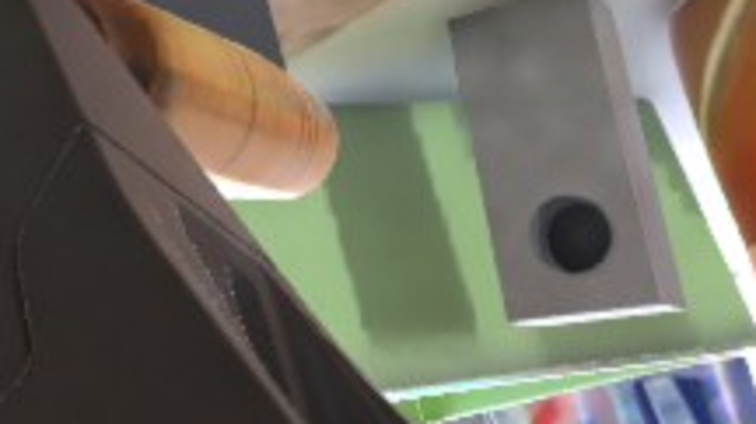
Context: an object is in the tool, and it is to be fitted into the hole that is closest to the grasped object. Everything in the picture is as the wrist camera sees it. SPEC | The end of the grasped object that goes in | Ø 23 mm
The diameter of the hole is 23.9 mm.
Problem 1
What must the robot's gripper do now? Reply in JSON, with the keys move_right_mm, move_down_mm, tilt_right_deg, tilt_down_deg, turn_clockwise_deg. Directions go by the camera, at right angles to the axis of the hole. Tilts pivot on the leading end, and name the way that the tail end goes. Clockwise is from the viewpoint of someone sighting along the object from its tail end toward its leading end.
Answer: {"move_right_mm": 0.4, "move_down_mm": -0.3, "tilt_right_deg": -10, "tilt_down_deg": -4, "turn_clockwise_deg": 0}
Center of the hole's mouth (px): (569, 233)
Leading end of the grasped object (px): (279, 141)
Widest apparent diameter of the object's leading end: 117 px
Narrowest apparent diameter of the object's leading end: 114 px
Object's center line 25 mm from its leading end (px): (236, 126)
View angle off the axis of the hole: 14 deg
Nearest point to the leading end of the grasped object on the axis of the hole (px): (281, 139)
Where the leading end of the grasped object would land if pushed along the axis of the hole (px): (567, 234)
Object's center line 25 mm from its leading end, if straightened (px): (211, 119)
